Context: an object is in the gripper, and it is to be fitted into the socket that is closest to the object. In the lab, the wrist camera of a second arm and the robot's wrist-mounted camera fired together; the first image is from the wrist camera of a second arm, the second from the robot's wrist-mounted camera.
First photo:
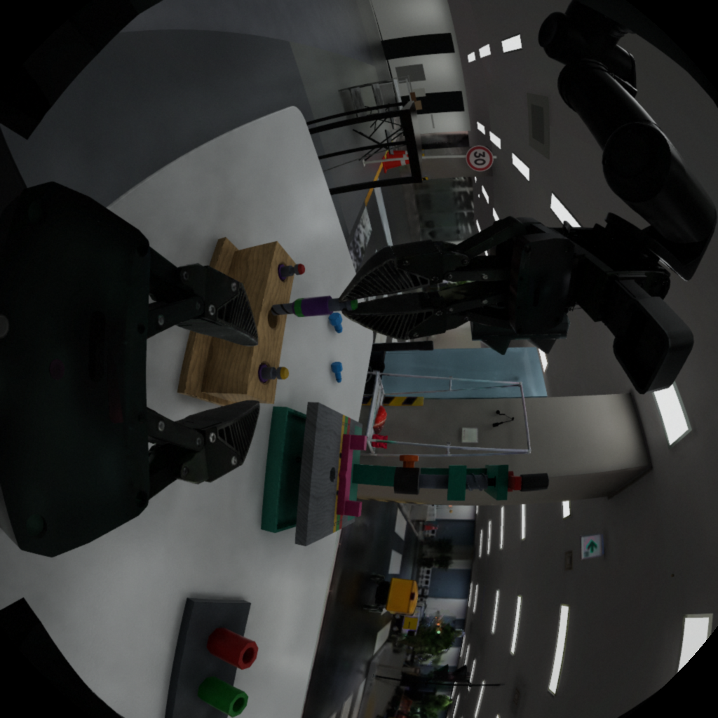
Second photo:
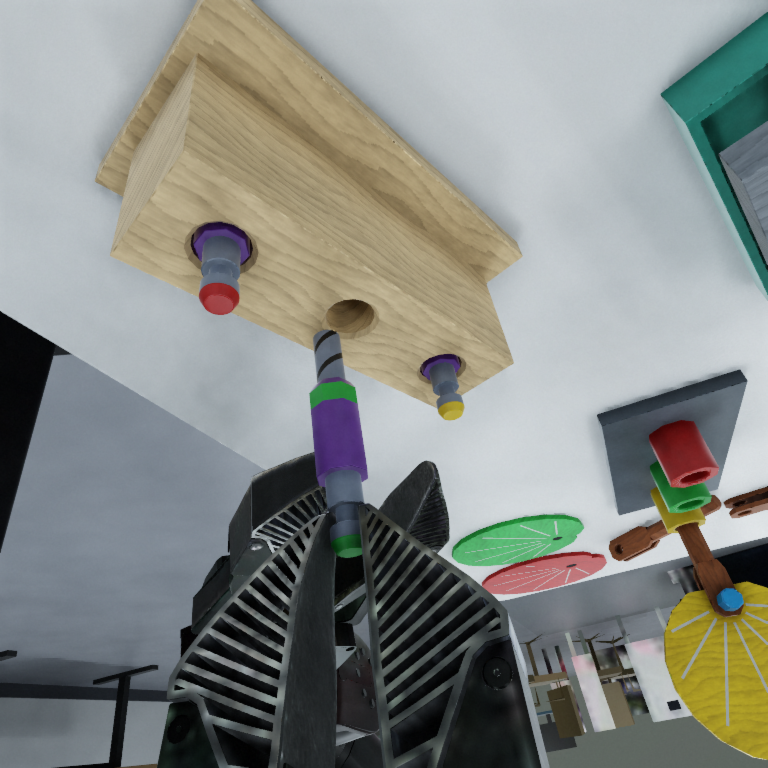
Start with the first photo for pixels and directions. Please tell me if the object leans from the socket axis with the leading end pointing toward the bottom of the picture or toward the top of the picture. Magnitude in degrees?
Up, 1°
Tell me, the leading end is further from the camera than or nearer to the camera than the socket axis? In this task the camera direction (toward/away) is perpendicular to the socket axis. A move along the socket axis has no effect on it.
Nearer
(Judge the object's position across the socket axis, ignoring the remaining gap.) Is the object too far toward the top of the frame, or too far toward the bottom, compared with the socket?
Too far toward the top
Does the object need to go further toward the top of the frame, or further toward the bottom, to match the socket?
Further toward the bottom
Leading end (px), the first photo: (271, 310)
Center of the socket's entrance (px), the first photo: (273, 318)
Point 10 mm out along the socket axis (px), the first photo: (283, 317)
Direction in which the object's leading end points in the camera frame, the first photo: [-0.96, 0.01, 0.28]
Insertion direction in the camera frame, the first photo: [-0.96, 0.02, 0.29]
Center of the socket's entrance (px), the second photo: (350, 320)
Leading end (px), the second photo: (325, 332)
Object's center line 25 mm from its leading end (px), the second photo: (332, 392)
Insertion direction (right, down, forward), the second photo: [-0.14, -0.81, 0.57]
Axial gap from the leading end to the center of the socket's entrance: 1.5 mm
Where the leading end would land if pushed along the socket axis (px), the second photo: (325, 328)
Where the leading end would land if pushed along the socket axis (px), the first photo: (269, 310)
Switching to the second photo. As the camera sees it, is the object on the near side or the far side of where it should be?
the far side
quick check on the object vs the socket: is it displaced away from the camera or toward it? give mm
away from the camera, 2.9 mm
